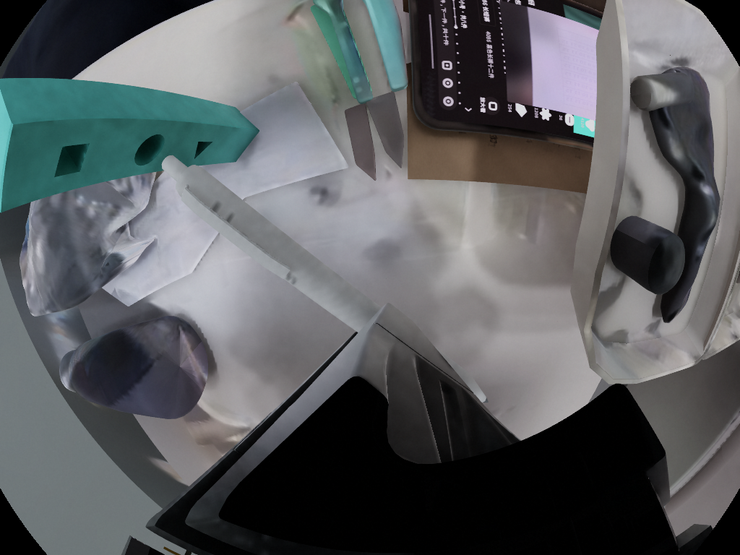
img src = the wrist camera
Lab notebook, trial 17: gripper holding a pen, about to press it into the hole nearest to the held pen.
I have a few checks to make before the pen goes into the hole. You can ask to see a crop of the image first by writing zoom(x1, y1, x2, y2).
zoom(110, 90, 280, 260)
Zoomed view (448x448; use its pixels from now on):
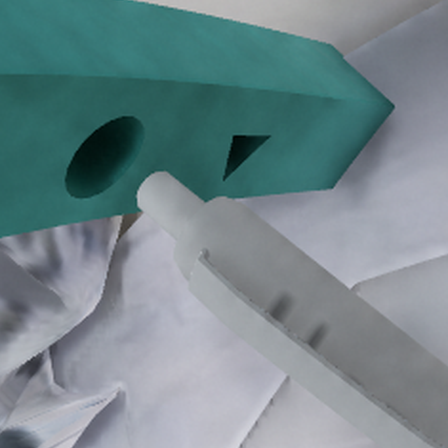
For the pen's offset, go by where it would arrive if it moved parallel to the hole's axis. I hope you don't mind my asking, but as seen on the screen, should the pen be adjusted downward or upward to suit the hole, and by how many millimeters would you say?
Downward, 1.5 mm
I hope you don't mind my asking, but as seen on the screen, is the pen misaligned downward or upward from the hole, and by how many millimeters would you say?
Upward, 1.5 mm
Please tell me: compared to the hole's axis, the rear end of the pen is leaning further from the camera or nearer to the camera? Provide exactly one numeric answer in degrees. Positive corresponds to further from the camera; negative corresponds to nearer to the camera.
+1
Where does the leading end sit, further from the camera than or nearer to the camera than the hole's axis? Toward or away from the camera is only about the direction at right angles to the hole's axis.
nearer
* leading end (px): [149, 187]
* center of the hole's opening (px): [105, 158]
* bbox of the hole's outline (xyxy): [65, 116, 144, 198]
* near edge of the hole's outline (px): [86, 137]
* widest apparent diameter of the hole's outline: 101 px
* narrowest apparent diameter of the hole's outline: 51 px
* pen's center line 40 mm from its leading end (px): [411, 398]
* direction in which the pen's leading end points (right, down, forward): [-0.76, -0.59, -0.28]
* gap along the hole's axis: 8.1 mm
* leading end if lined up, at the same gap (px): [142, 199]
